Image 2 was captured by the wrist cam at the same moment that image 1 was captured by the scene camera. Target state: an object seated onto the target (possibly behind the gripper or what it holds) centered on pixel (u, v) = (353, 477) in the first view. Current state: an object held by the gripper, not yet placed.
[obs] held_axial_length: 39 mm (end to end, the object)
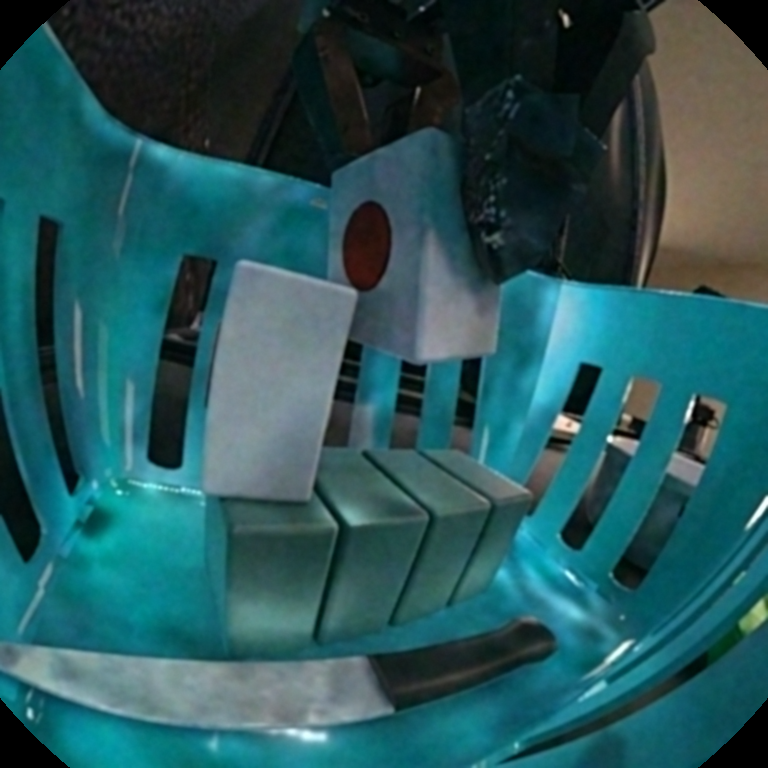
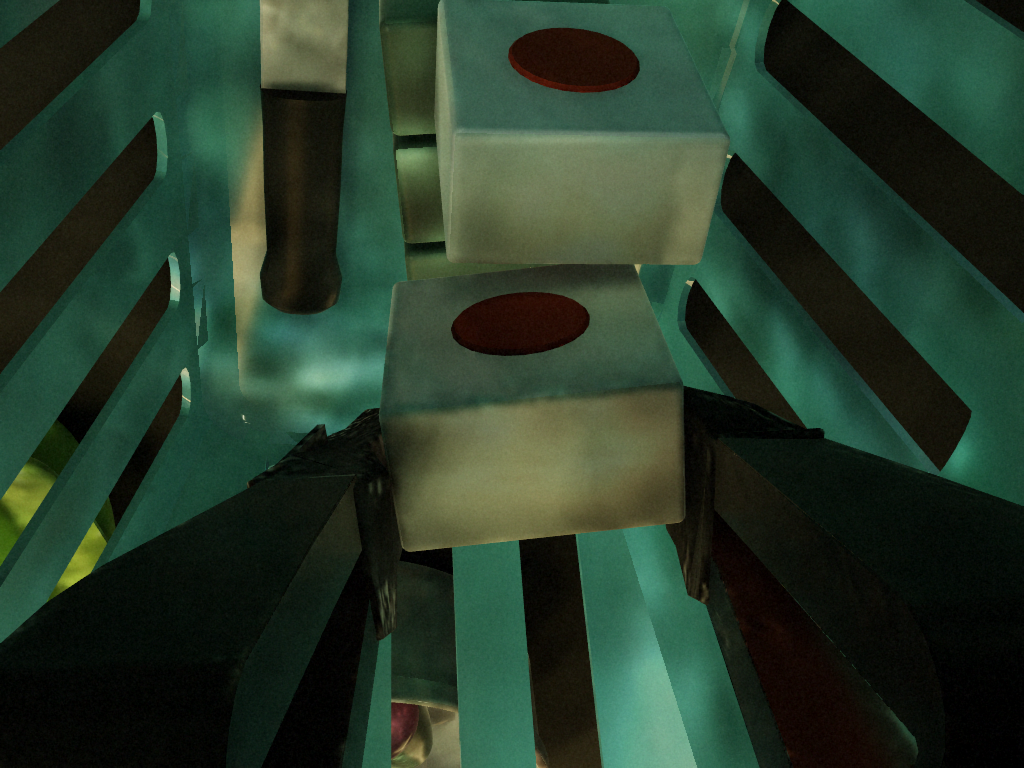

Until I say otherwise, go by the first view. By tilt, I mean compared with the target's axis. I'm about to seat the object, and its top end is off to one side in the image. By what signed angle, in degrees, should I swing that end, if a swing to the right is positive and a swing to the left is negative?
11°
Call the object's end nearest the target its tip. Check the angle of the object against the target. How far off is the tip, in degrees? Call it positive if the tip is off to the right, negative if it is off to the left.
+11°
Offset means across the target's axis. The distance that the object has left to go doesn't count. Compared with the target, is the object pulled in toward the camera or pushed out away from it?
Pushed out
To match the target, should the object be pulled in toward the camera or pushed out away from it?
Pulled in
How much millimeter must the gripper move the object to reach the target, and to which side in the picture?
3.1 mm to the left
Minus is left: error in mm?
3.1 mm
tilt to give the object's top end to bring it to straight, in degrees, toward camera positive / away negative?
-10°
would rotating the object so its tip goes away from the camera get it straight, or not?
no
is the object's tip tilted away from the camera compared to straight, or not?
yes
